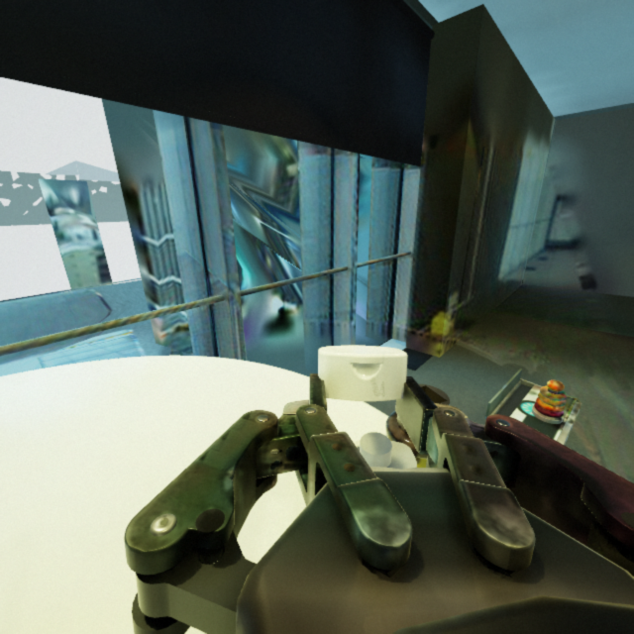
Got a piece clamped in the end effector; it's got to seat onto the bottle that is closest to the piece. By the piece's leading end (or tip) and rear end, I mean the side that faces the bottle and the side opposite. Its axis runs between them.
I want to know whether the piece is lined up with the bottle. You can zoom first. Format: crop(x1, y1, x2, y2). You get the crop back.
crop(250, 300, 440, 490)
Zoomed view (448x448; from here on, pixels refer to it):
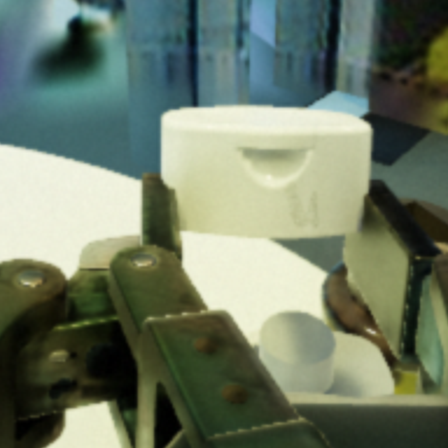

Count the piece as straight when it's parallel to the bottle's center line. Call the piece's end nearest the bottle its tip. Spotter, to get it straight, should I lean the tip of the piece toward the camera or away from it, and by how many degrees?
Away from the camera, 15.8°

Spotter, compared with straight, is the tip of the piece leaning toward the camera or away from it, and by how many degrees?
Toward the camera, 15.8°

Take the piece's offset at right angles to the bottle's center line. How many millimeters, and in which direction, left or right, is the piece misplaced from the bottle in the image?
9.0 mm, left

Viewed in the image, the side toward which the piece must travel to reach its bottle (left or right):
Right

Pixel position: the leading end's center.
(261, 217)

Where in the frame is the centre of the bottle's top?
(297, 336)

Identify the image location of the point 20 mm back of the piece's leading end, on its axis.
(264, 130)

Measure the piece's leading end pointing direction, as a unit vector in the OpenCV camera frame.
[-0.02, 1.00, 0.06]

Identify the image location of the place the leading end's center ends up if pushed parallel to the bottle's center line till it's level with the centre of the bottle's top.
(259, 332)

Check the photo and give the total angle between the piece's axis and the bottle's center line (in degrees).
15.8°
